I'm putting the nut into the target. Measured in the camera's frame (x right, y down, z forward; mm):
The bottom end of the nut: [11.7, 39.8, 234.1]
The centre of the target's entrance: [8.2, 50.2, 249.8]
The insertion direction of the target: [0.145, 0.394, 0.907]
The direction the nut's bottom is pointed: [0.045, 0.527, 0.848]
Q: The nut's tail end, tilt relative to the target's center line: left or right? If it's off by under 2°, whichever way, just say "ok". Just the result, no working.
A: right
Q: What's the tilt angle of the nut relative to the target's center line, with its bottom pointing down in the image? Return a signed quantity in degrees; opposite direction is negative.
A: +8.4
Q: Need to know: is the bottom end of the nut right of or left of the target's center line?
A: right
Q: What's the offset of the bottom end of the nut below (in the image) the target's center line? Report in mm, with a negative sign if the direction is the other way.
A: -3
